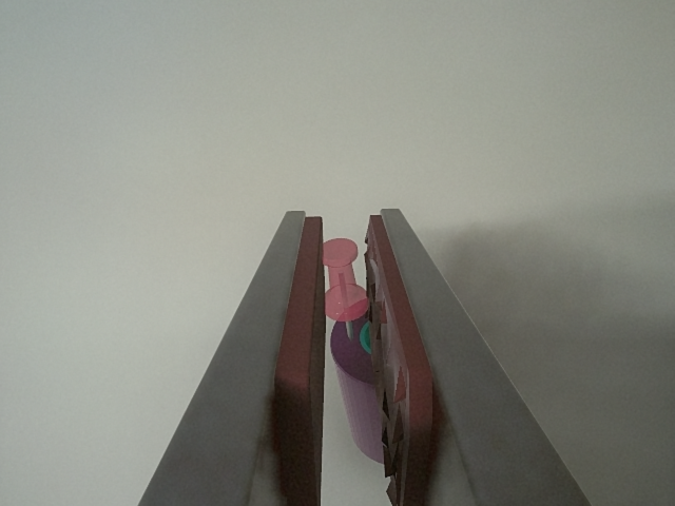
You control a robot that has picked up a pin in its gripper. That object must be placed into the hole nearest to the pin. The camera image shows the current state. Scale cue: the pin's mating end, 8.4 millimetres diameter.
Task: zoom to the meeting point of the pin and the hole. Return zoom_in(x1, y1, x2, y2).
zoom_in(260, 200, 480, 420)
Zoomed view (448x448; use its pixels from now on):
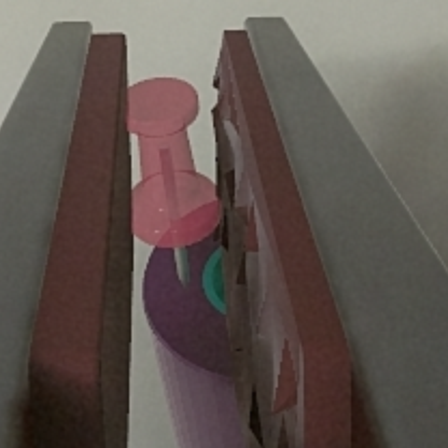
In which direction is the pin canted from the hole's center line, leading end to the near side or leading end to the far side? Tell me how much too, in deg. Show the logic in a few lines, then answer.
If it were straight, the pin would be seen about 38° from end-on
It's seen about 43° from end-on
Its rear end leans 43 - 38 = 5° to the far side, so its leading end points to the near side
So: 5 degrees to the near side
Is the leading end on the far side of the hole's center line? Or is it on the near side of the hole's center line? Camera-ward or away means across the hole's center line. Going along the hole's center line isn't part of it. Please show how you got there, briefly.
Leading end at x=186, y=292, hole at x=257, y=276
Gap along the axis ≈ 2.5 mm
Pushed straight in, it lands at x=189, y=308
Its miss has a component of 22.9 px to the near side
Scale that way ≈ 7.94 px/mm
Offset = 22.9 / 7.94 = 2.9 mm
So: Near side
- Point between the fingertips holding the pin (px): x=170, y=138
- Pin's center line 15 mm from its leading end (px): x=168, y=177
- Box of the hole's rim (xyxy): [211, 241, 303, 315]
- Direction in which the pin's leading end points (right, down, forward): [0.12, 0.82, 0.57]
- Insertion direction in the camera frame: [0.13, 0.76, 0.64]
